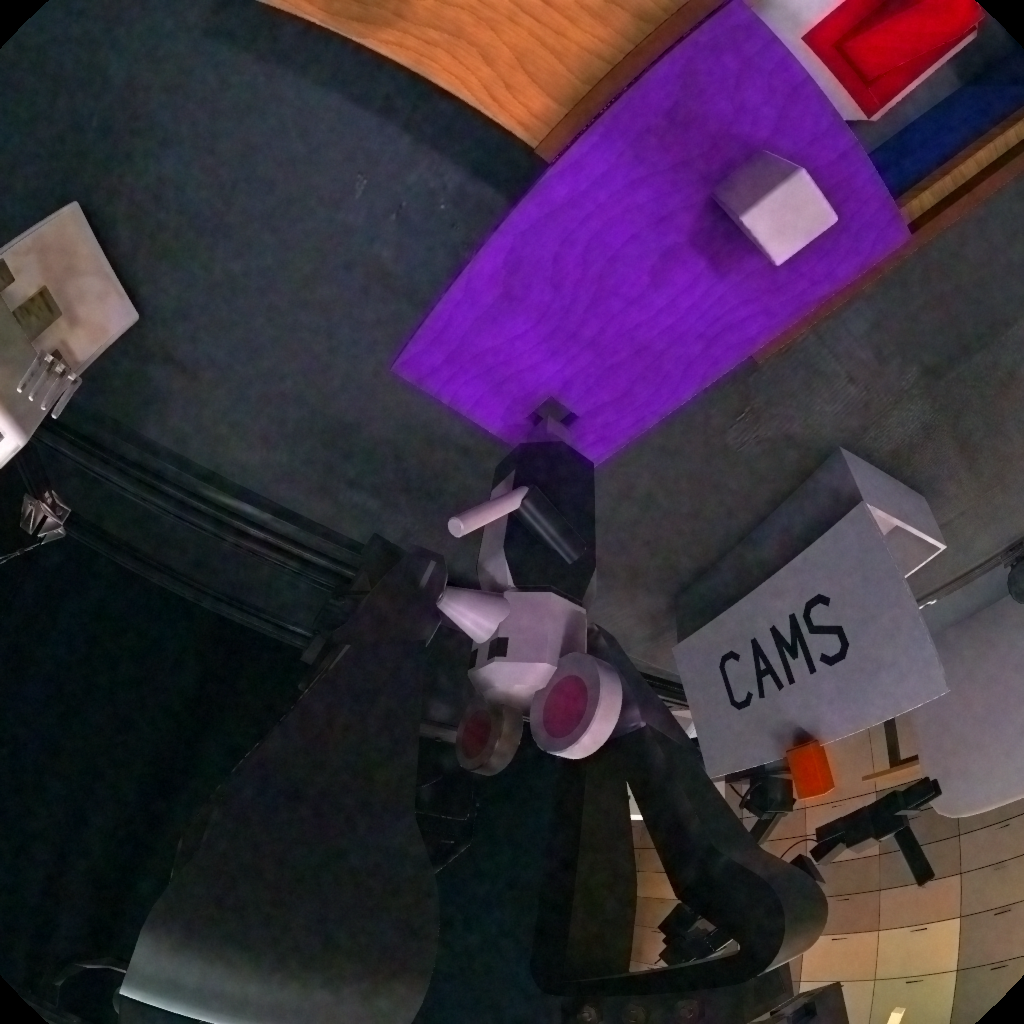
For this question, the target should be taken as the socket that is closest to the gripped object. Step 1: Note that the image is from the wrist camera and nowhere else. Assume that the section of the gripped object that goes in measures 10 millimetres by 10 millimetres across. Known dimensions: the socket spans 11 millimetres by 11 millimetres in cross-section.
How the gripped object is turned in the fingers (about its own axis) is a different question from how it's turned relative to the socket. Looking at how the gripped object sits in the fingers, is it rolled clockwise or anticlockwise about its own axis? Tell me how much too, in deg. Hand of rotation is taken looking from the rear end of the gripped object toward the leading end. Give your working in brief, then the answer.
Across its leading end, its midline runs from (540, 419) to (560, 433)
Square in the fingers, that would run from (540, 419) to (560, 433)
So it's rolled about 0°
So: 0 degrees

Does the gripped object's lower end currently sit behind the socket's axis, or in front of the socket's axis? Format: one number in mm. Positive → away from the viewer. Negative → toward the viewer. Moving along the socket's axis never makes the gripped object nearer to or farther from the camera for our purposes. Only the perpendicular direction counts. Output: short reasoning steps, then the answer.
Leading end at (550, 426), socket at (551, 418)
Gap along the axis ≈ 1.7 mm
Pushed straight in, it lands at (550, 423)
Its miss has a component of 5.3 px away from the viewer
Scale that way ≈ 2.48 px/mm
Offset = 5.3 / 2.48 = 2.1 mm
So: 2.1

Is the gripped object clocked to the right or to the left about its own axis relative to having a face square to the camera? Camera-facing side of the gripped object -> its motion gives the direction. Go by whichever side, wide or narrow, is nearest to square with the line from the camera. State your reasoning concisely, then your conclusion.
Across its leading end, its midline runs from (540, 419) to (560, 433)
Square to the camera, that would run from (537, 425) to (563, 427)
So it's rolled about 36° to the right
So: right

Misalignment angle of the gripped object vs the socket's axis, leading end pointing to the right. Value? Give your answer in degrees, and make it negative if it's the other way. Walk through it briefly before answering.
Leading end at (550, 426)
50 mm back along its center line: (540, 554)
If it were straight, that would be at (538, 563)
The difference has a component of 1.0 px to the right
At about 4.24 px/mm, that's 1.0 / 4.24 = 0.2 mm
Its rear end leans asin(0.2 / 50) = 0° that way
So: 0

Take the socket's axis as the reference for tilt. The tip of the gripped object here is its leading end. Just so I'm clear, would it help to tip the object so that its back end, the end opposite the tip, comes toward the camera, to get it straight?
No

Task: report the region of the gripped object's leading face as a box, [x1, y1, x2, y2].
[532, 411, 569, 441]

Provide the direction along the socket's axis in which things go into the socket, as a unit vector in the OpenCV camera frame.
[0.11, -0.77, 0.63]

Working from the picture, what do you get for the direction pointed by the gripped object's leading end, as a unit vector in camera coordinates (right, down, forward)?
[0.11, -0.72, 0.68]

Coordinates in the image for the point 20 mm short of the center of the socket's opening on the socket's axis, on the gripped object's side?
(548, 463)

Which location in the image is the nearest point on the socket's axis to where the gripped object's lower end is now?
(551, 421)
